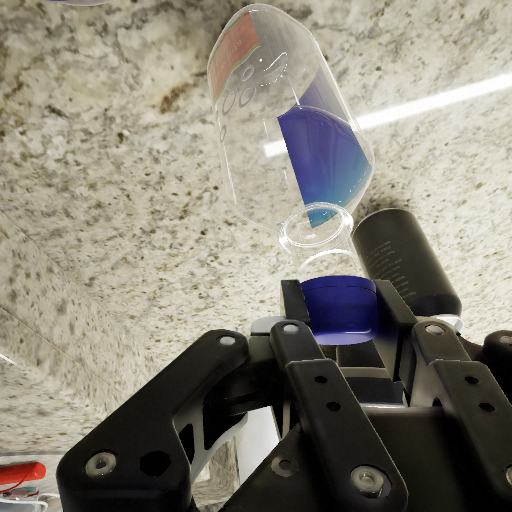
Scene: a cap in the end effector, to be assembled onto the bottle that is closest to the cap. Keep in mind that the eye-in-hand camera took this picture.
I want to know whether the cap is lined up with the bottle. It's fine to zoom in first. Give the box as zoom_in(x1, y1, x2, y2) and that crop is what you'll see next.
zoom_in(250, 220, 390, 360)
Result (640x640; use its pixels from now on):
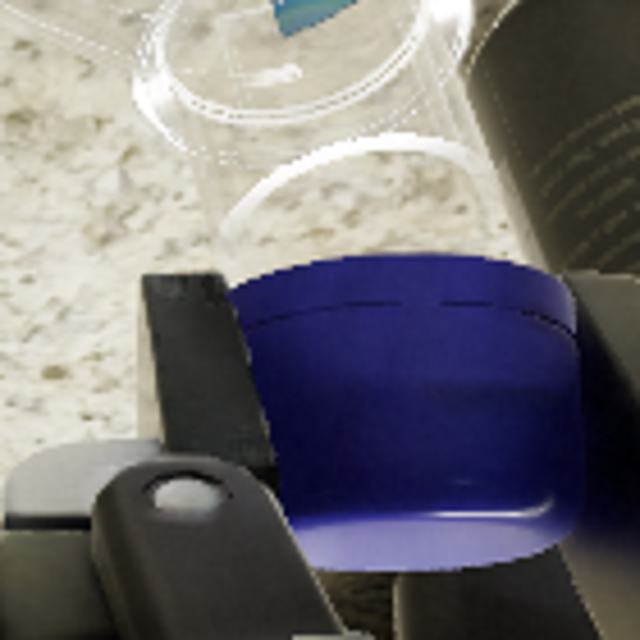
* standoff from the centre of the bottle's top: 8.5 mm
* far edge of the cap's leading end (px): [413, 355]
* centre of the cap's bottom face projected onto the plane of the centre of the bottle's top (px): [362, 229]
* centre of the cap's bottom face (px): [388, 308]
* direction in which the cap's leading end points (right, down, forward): [0.01, -0.93, 0.37]

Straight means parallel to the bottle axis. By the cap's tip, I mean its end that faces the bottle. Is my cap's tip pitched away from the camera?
No.

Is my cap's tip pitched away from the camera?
No.
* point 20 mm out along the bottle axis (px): [420, 425]

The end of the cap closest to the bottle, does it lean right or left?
It leans right.

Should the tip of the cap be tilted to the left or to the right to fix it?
The tip should be tilted to the left.
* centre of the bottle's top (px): [357, 230]
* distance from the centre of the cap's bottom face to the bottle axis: 0.4 mm
